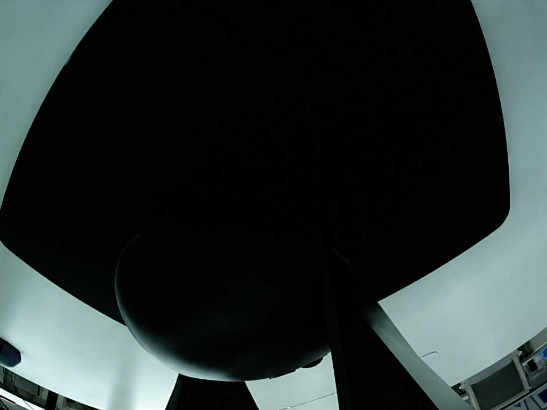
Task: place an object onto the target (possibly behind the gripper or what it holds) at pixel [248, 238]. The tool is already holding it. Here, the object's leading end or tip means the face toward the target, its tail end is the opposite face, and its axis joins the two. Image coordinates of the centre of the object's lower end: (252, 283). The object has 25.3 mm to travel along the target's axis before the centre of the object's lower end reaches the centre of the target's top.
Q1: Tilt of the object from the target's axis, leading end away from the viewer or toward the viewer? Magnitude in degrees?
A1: toward, 8°

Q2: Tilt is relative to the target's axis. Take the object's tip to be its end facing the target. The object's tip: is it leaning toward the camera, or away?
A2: toward

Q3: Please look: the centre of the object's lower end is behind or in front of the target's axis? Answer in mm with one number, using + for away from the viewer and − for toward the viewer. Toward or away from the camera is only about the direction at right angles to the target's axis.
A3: -1

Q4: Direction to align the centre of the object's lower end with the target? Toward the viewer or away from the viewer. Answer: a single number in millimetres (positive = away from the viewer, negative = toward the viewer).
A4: 1

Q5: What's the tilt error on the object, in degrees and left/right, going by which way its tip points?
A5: 6° left

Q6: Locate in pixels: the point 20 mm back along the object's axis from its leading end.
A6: (260, 334)

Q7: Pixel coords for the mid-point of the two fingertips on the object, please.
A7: (275, 312)

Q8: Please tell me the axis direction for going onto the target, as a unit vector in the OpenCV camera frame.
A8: [-0.08, -0.61, 0.79]

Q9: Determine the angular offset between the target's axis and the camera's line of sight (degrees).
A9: 44°

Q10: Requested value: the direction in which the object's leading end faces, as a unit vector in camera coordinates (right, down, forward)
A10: [-0.18, -0.71, 0.68]

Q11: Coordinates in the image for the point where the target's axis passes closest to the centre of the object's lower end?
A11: (249, 284)

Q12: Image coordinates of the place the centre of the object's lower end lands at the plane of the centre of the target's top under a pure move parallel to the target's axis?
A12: (250, 237)
